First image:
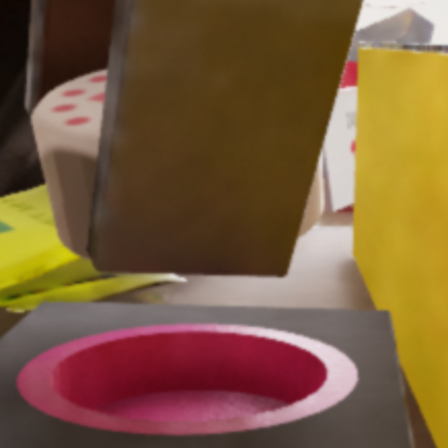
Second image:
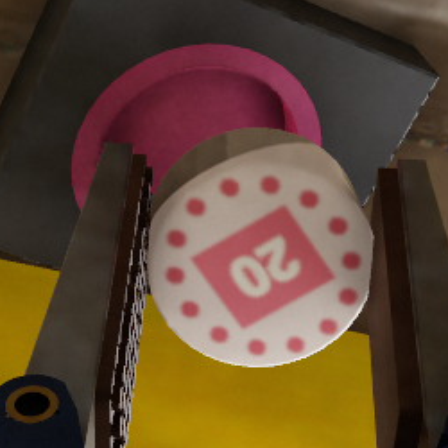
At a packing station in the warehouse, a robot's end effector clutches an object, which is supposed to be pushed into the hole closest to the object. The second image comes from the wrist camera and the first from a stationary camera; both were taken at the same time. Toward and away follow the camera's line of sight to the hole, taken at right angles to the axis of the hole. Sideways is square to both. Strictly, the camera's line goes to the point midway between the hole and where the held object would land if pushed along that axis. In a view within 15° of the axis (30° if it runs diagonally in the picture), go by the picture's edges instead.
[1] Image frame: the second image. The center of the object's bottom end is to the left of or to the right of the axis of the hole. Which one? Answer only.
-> right

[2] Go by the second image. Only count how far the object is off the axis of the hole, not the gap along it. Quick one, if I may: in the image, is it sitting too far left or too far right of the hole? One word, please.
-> right

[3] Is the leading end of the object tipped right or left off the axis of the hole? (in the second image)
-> right

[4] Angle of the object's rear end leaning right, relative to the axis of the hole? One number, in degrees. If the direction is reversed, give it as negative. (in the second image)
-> -6

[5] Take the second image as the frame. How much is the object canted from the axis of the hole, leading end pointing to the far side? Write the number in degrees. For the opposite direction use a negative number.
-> 13

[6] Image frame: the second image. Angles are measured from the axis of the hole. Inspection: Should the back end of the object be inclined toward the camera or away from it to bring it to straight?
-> The back end should be inclined 13° away from the camera.

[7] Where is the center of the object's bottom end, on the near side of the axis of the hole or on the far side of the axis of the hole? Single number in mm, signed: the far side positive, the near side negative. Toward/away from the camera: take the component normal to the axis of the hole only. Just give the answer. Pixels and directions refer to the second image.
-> 3.7

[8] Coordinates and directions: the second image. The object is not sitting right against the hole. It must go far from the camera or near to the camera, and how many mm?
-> Near to the camera, by 3.7 mm.
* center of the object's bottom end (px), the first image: [191, 211]
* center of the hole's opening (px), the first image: [191, 370]
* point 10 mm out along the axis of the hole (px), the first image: [189, 297]
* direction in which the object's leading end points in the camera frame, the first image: [0.05, 0.84, 0.54]
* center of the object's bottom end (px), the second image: [254, 229]
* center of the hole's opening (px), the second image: [199, 162]
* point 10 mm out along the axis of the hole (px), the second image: [212, 190]
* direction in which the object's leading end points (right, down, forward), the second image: [-0.09, -0.38, 0.92]
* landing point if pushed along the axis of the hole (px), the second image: [225, 169]
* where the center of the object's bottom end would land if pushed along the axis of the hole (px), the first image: [194, 358]
